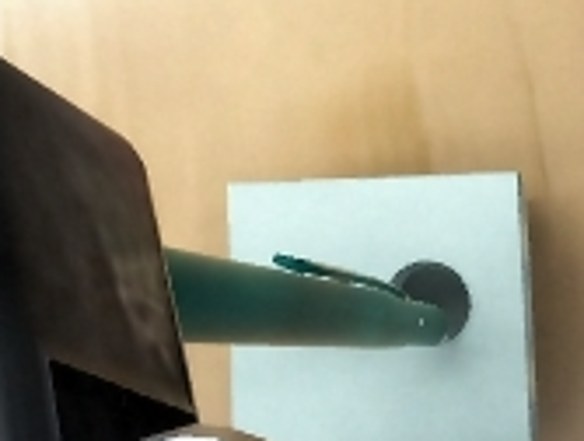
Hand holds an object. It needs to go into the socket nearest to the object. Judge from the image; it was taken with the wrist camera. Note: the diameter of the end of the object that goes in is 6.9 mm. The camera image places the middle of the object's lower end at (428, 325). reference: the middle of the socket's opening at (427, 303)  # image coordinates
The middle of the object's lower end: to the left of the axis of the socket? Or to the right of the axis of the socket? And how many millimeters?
right, 0.2 mm
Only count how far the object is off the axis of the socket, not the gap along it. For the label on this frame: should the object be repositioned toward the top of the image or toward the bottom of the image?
Top
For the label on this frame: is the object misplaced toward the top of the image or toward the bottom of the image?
Bottom
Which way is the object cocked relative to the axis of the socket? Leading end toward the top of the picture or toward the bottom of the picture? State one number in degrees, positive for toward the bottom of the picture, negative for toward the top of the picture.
3
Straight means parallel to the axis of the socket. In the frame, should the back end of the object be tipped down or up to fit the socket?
down
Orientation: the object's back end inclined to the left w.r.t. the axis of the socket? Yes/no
yes
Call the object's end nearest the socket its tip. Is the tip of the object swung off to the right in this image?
Yes.
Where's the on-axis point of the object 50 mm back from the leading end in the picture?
(304, 309)
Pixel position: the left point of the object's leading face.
(407, 325)
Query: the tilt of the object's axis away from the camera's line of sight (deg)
15°
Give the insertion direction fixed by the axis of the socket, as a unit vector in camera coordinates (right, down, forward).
[0.29, 0.13, 0.95]
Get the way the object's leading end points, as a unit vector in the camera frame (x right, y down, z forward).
[0.44, 0.17, 0.88]
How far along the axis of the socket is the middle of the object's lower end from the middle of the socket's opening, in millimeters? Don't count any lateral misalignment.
Unclear from nearly end-on: about 0 to 11 mm. A side view would help.
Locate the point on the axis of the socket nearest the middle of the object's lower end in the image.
(425, 303)
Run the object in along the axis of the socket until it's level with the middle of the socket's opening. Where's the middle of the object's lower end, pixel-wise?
(429, 325)
